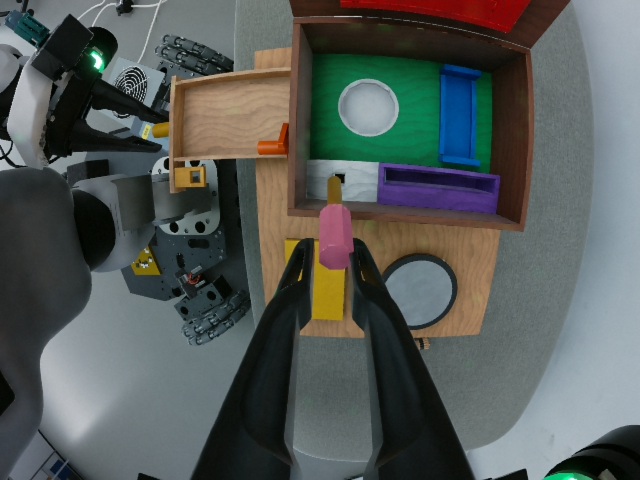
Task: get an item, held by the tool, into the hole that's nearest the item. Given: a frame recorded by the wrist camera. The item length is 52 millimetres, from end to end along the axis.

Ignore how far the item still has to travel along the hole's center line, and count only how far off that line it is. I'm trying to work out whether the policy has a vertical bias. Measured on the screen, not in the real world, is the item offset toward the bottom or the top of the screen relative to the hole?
Top
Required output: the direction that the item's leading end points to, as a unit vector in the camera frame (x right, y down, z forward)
[0.03, -0.65, 0.76]
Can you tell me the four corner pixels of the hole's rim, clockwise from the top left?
(332, 172), (345, 173), (345, 186), (332, 186)
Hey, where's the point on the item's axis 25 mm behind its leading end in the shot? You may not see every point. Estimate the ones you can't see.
(334, 209)
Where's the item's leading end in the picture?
(333, 178)
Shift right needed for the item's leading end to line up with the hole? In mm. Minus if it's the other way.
0.5
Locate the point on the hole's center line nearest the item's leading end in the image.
(334, 185)
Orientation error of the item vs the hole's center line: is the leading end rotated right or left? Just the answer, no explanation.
left
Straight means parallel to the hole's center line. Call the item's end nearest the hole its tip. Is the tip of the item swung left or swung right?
It's swung left.
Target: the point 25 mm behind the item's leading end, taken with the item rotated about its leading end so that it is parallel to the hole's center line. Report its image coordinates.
(329, 183)
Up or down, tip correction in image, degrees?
Down 25°
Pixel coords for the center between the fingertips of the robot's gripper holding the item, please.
(335, 239)
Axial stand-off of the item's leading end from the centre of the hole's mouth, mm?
Can't tell exactly from nearly end-on: about 40 to 59 mm. A look from the side would settle it.
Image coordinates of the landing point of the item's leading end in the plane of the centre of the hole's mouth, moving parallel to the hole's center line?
(338, 174)
